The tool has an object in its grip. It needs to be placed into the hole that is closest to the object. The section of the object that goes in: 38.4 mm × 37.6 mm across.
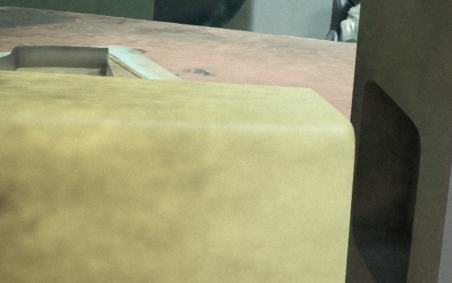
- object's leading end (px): (330, 196)
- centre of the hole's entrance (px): (382, 190)
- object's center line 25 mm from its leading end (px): (200, 195)
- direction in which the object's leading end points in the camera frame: [0.97, 0.04, 0.23]
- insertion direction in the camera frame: [0.97, 0.02, 0.24]
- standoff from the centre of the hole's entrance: 11.6 mm
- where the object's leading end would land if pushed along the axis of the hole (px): (387, 194)
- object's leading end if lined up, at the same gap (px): (326, 191)
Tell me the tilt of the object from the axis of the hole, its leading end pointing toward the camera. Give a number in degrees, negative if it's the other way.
0
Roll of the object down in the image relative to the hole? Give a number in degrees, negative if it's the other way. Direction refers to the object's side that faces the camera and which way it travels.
-7
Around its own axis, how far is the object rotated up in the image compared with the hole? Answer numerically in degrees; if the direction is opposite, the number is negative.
7
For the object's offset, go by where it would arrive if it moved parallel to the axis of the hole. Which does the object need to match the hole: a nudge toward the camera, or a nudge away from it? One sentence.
It needs a nudge away from the camera.
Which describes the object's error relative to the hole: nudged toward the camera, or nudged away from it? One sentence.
It's nudged toward the camera.
